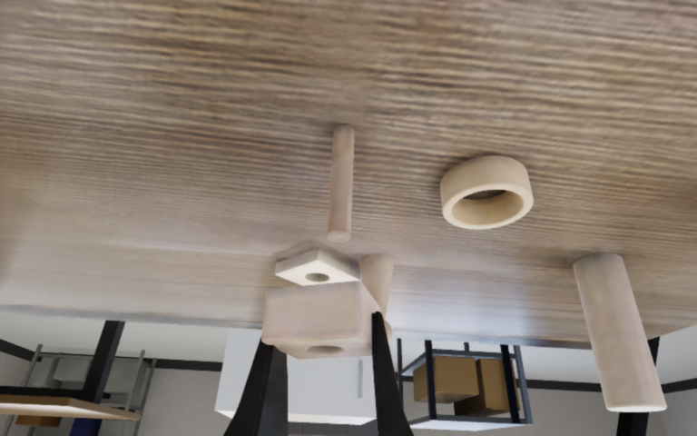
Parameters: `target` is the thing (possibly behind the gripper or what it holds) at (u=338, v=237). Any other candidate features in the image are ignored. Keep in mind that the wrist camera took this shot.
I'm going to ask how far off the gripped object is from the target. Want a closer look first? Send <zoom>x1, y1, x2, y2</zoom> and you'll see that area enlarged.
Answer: <zoom>220, 170, 410, 360</zoom>
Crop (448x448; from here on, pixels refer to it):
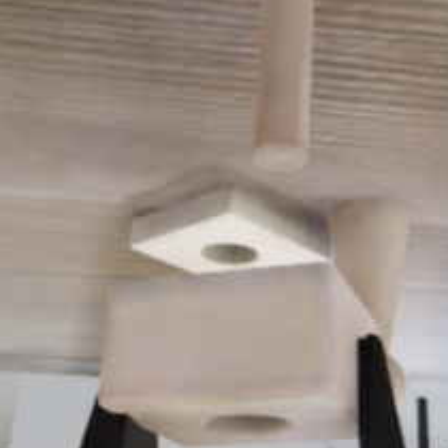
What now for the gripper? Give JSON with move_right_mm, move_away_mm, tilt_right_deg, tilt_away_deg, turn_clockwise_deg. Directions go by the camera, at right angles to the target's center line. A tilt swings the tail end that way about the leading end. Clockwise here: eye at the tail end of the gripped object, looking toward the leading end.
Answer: {"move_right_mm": 2.8, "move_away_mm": 2.9, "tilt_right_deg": -2, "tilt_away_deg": -1, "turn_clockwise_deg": 0}
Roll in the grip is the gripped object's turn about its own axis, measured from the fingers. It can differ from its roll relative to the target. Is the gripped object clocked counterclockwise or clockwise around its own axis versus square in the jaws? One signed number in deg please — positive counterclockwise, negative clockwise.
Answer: 12
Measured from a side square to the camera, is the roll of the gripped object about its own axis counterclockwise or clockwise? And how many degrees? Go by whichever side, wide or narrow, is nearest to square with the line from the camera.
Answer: Counterclockwise, 19°
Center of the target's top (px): (279, 159)
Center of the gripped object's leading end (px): (251, 305)
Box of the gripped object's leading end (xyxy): [105, 258, 380, 341]
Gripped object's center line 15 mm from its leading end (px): (248, 417)
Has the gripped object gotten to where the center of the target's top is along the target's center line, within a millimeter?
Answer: No
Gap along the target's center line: 24.0 mm
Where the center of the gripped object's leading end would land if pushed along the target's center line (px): (261, 149)
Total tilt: 2°
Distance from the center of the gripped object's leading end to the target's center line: 4.0 mm
